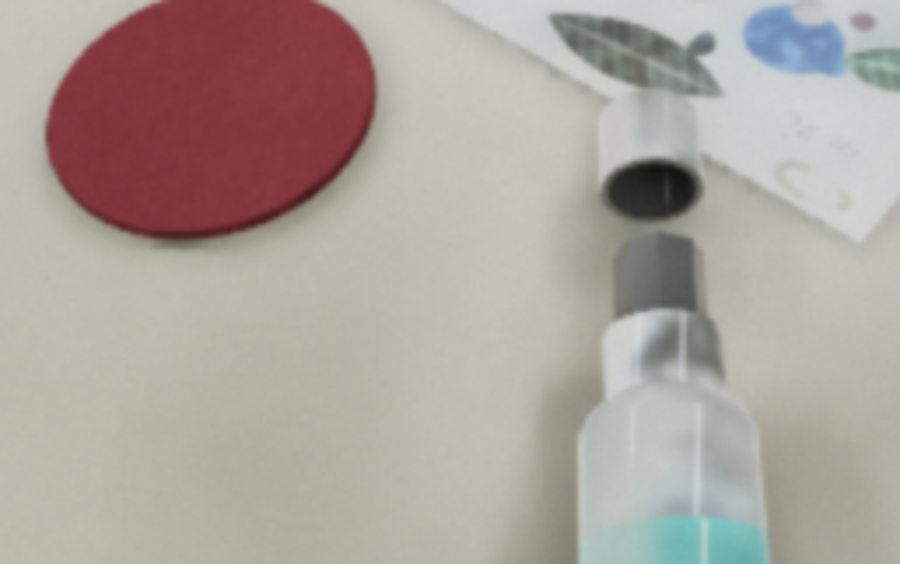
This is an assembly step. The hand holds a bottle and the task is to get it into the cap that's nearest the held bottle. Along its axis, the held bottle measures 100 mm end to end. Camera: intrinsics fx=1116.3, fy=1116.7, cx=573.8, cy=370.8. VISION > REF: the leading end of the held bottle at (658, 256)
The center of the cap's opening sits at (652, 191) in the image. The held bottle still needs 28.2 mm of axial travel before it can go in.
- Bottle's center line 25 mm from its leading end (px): (663, 359)
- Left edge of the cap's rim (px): (607, 194)
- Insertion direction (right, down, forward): [-0.01, -0.87, 0.49]
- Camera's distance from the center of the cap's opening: 27.4 cm
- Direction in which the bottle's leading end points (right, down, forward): [-0.01, -0.91, 0.42]
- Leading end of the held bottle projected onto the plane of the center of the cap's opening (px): (652, 156)
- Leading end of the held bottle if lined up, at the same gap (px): (657, 289)
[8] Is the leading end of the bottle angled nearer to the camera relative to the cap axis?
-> Yes
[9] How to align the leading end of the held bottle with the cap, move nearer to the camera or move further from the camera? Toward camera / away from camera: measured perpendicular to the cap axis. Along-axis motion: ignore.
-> Further
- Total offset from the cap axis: 13.0 mm
